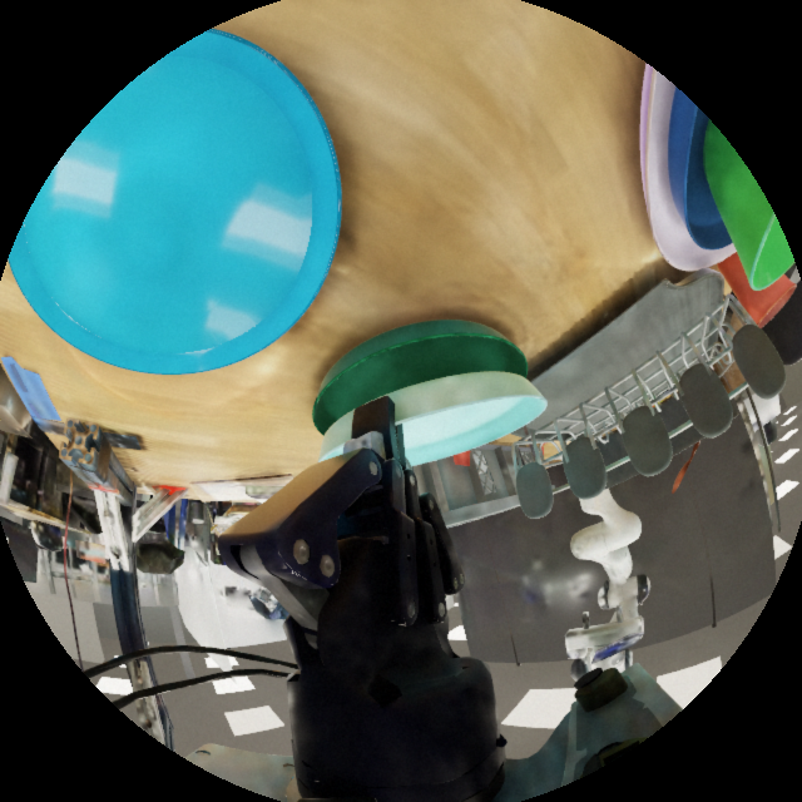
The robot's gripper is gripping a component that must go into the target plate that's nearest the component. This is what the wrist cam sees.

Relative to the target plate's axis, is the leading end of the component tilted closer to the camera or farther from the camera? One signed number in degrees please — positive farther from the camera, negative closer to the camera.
-7
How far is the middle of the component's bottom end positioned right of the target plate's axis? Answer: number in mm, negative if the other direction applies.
0.4
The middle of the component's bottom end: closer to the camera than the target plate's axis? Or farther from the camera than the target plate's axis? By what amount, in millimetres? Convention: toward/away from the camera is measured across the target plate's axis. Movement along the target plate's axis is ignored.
Unclear from this view: probably between 7.0 mm closer and 4.0 mm farther. I'd look again from closer, or from another side.
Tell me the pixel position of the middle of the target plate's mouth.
(424, 407)
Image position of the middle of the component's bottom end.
(428, 420)
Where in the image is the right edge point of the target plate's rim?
(523, 378)
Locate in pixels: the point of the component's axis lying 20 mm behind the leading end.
(435, 443)
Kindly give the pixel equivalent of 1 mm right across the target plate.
1.2
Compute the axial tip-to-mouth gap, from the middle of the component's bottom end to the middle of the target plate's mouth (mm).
12.3 mm
